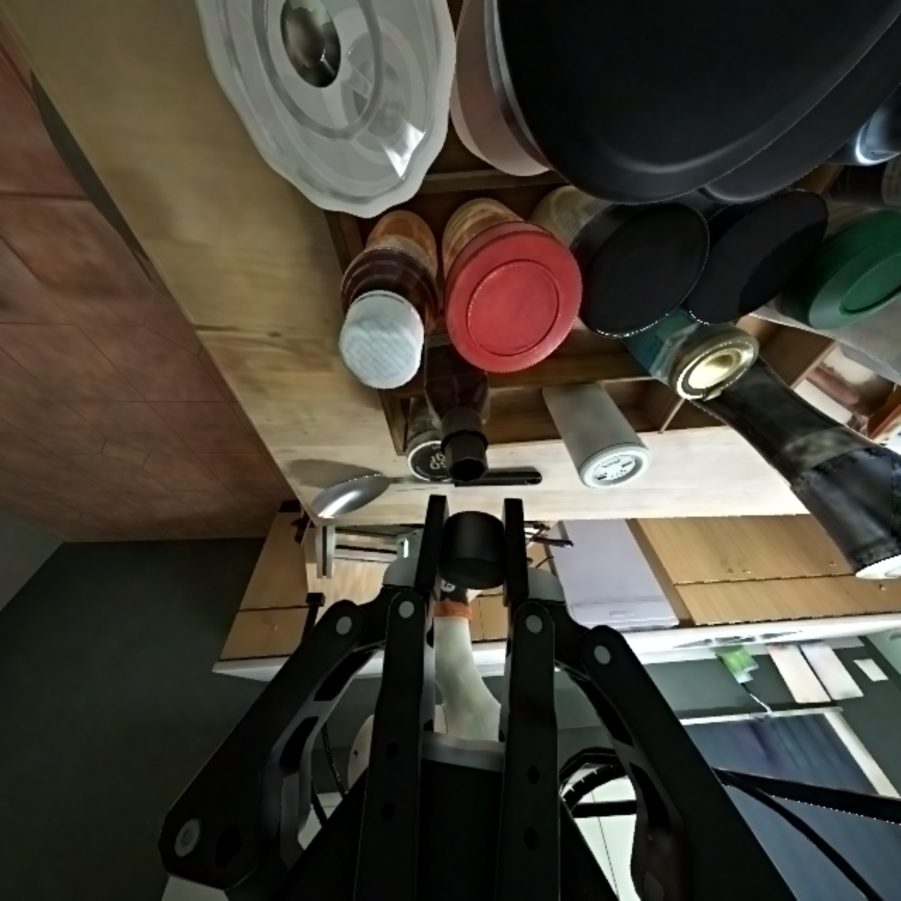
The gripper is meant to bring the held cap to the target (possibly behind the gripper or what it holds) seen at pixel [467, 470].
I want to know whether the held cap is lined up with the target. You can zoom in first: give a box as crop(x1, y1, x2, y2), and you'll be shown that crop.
crop(350, 420, 540, 610)
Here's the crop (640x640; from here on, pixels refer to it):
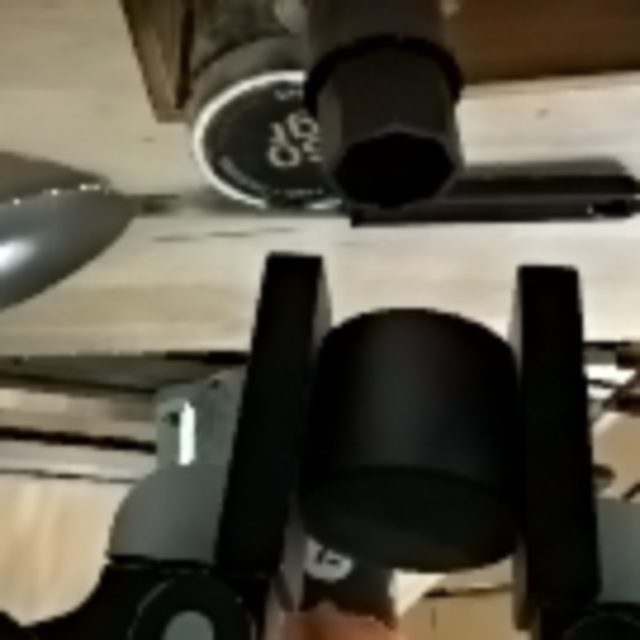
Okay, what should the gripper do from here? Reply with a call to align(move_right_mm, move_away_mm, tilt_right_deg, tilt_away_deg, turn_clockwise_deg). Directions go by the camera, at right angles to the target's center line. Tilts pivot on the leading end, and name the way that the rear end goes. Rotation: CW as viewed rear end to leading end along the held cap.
align(0.1, 0.4, 9, 5, 0)
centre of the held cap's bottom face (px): x=417, y=368
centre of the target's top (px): x=394, y=171
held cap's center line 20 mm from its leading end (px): x=408, y=525
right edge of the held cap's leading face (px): x=522, y=371
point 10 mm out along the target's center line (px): x=401, y=226
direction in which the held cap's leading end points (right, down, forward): [0.11, -0.68, 0.72]
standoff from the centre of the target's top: 32 mm
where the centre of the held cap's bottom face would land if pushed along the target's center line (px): x=393, y=170
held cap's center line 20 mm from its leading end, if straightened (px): x=437, y=531
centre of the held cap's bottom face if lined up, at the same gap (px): x=418, y=369
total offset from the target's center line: 0 mm
